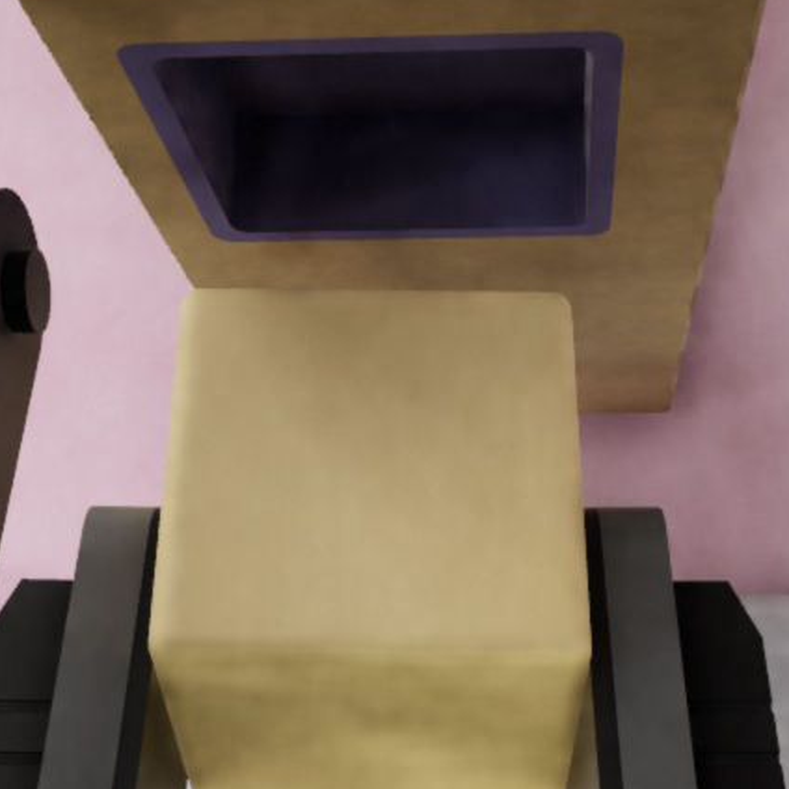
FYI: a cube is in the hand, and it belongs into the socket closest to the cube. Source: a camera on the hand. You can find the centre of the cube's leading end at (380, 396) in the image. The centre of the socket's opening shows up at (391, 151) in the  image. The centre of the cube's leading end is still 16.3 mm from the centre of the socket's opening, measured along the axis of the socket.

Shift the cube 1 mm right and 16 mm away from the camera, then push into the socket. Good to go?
Not yet. That move goes the wrong way. Tilt the cube's rear end 18 degrees away from the camera, pivoting on its leading end. Twist it 5 degrees counterclockwise, as seen from its rear end. Shift the cube 1 mm right and 16 mm towards the camera. Then push it straight in.
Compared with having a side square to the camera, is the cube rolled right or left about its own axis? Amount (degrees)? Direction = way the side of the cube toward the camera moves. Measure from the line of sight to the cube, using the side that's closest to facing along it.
left, 2 degrees
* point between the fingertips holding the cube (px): (377, 632)
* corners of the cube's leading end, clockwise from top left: (180, 280), (572, 282), (546, 493), (220, 492)
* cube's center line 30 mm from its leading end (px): (373, 712)
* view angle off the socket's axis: 65 degrees
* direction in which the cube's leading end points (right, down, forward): [0.00, -0.83, 0.56]
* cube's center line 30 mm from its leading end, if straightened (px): (376, 742)
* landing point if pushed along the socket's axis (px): (382, 225)
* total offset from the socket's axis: 16 mm
